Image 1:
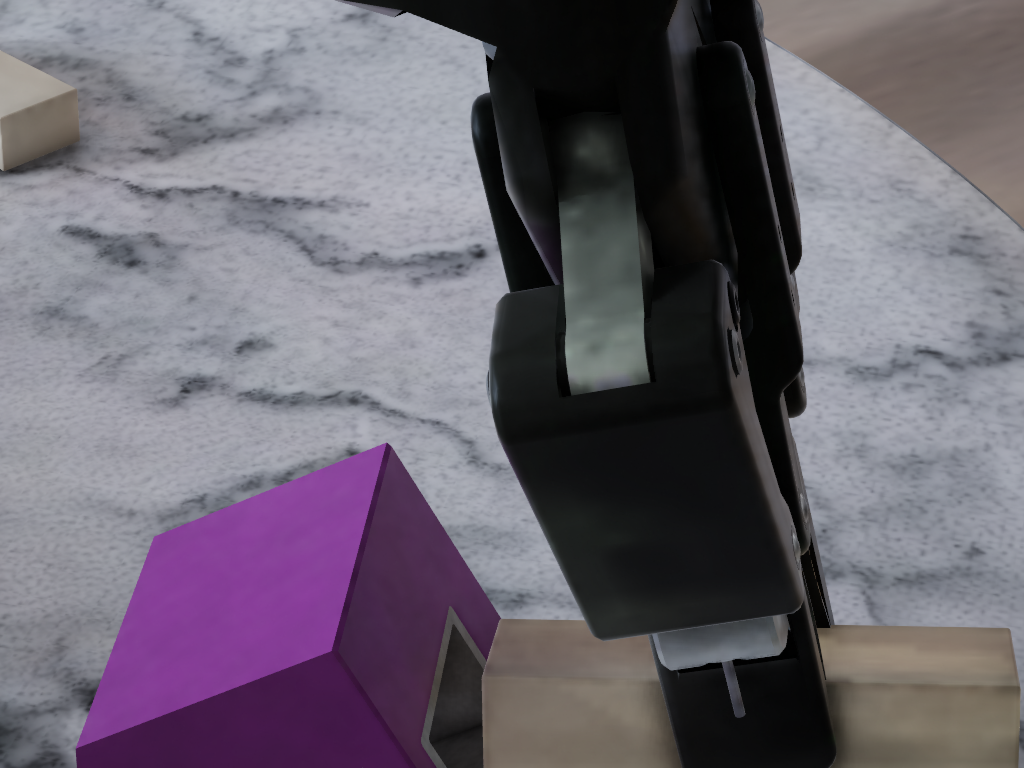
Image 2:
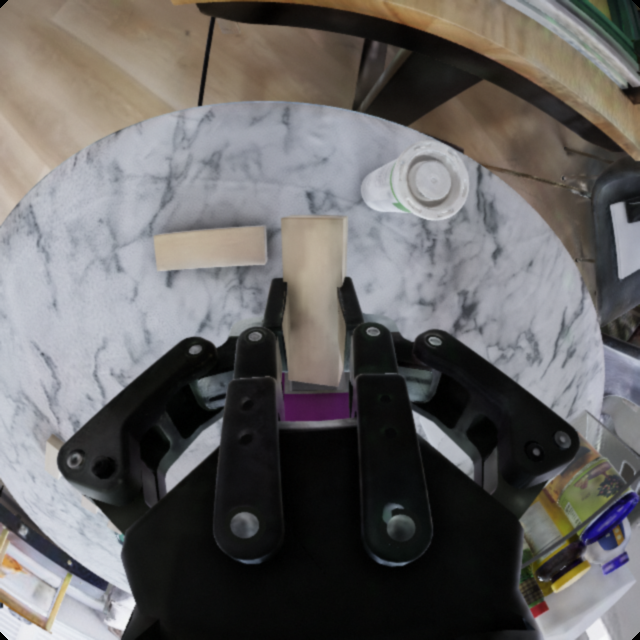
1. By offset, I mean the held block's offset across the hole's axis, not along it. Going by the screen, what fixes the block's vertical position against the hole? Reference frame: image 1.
Bring it lower
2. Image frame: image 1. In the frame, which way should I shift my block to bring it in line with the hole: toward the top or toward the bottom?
bottom
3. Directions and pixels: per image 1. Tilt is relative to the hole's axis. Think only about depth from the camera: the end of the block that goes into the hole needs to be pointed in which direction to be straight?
Away from the camera
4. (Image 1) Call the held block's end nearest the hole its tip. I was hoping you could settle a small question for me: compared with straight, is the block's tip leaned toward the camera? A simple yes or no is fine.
Yes
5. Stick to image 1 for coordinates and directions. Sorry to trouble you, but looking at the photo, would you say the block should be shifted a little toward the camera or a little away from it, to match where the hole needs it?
away
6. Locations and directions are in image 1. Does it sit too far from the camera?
No.
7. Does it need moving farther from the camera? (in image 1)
Yes.
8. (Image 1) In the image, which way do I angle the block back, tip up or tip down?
Tip down
